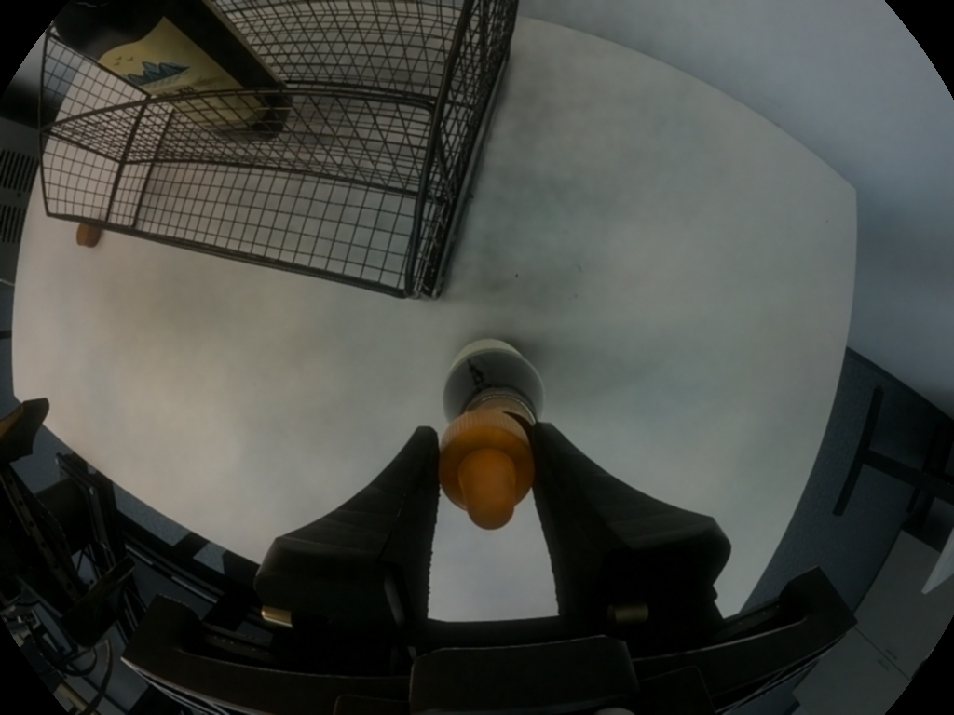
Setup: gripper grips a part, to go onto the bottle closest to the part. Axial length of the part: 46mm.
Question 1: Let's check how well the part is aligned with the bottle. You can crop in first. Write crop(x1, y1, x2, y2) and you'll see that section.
crop(360, 390, 560, 590)
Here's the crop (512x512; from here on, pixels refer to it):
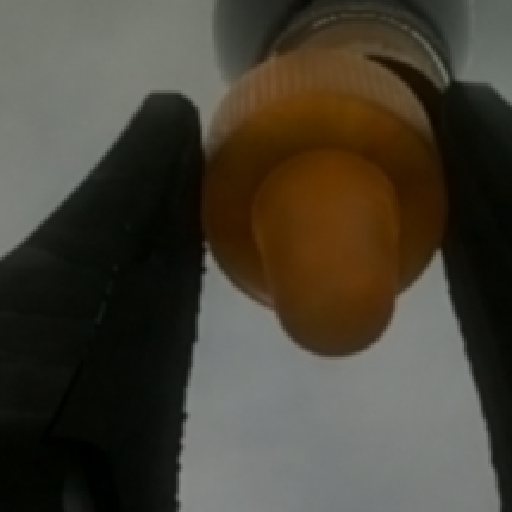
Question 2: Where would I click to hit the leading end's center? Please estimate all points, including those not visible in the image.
[318, 158]
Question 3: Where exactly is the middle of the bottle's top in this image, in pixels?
[366, 140]
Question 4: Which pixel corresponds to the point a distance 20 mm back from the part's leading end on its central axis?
[325, 216]
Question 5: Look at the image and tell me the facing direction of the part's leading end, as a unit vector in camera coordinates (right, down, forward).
[-0.02, -0.10, 1.00]
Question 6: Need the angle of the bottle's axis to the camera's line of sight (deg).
20.7
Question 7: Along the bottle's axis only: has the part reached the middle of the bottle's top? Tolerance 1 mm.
no
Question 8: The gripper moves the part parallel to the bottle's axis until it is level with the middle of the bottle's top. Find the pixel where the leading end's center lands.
[318, 148]
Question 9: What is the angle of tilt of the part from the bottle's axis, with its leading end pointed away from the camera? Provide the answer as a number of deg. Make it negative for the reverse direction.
1.2
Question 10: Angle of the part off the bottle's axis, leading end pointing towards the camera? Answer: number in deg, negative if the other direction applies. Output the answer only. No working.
-1.2
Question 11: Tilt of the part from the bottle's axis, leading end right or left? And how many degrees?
1.0° left
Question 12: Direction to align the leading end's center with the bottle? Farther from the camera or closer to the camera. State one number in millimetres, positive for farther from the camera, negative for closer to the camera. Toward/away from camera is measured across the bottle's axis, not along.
0
